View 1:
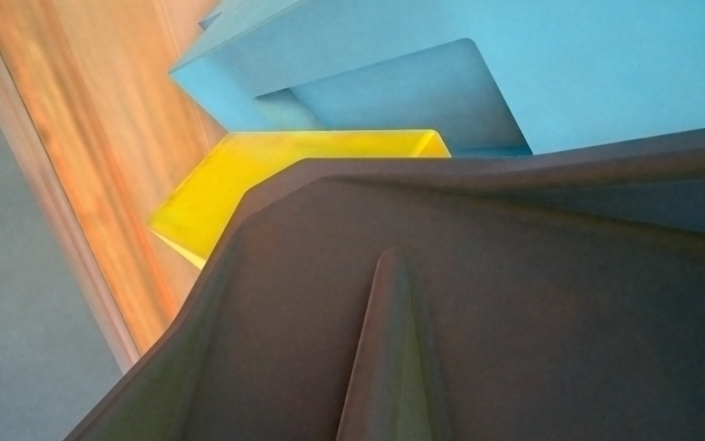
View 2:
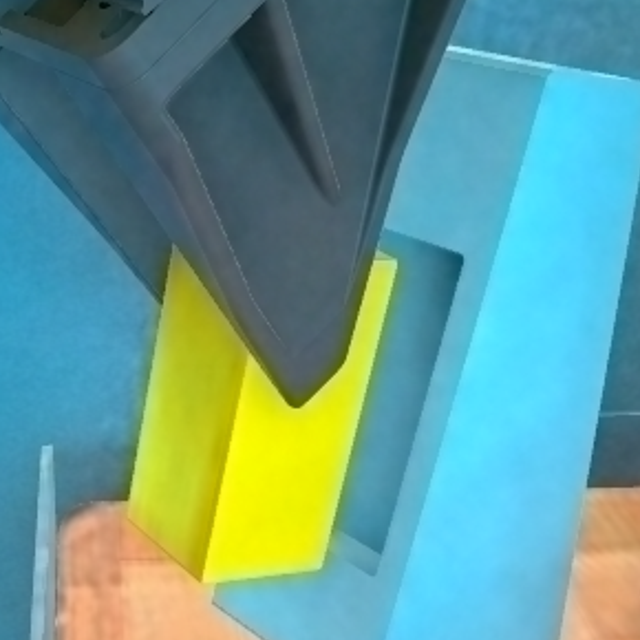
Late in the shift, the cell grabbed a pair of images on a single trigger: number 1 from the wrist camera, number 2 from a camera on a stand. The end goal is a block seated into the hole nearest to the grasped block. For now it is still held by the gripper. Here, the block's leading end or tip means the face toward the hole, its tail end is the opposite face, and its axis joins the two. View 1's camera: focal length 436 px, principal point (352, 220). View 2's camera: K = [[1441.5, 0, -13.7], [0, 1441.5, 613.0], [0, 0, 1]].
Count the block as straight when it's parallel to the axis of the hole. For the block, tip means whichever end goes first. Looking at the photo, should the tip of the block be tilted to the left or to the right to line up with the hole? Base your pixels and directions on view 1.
To the left.

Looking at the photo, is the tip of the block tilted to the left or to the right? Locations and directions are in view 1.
To the right.

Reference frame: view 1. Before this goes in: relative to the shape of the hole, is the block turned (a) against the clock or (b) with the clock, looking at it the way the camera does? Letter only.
b

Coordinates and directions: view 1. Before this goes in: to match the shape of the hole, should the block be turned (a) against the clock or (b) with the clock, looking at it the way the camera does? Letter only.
a

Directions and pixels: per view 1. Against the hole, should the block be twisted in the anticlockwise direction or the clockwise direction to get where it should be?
anticlockwise
